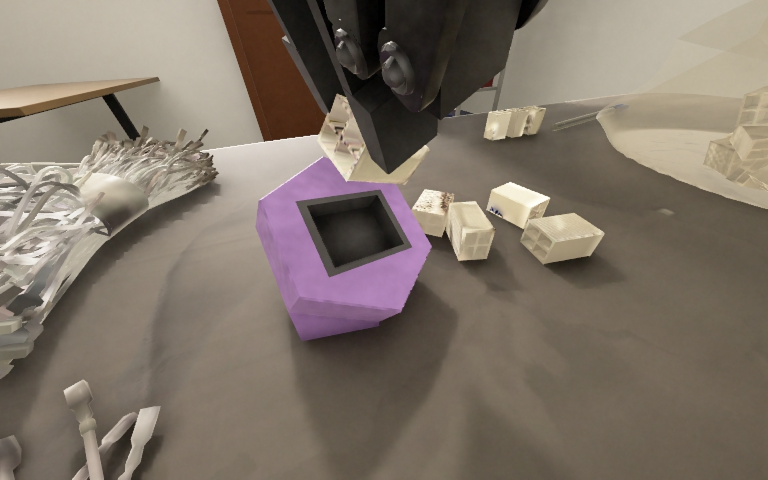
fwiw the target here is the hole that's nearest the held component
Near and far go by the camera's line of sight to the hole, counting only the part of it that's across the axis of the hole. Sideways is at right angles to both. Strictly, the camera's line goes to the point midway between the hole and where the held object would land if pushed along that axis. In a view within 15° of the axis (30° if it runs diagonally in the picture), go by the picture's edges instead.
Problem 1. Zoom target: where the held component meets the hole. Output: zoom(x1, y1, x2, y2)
zoom(230, 110, 470, 350)
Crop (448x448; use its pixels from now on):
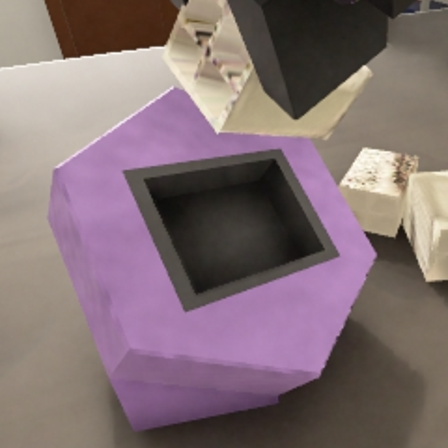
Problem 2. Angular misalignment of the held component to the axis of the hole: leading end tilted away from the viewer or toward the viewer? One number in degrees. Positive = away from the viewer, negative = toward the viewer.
-15
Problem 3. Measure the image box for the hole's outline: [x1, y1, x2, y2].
[143, 158, 325, 294]
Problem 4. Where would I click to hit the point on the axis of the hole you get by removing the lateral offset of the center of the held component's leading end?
[282, 163]
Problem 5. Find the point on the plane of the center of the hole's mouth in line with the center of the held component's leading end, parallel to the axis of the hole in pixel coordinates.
[214, 163]
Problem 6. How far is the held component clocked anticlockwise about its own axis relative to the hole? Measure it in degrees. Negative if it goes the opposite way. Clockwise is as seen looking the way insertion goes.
0
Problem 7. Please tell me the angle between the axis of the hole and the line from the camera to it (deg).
39
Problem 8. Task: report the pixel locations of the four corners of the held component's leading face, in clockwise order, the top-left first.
[161, 57], [273, 79], [326, 141], [217, 134]
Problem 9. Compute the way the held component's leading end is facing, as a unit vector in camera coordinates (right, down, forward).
[-0.50, 0.64, 0.58]
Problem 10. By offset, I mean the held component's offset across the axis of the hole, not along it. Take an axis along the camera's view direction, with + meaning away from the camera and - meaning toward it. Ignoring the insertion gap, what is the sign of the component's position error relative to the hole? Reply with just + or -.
+
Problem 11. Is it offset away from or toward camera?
Away
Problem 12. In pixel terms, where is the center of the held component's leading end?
[250, 102]
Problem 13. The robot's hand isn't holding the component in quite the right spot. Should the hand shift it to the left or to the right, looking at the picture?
It should shift it to the right.
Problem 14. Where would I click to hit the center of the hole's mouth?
[240, 217]
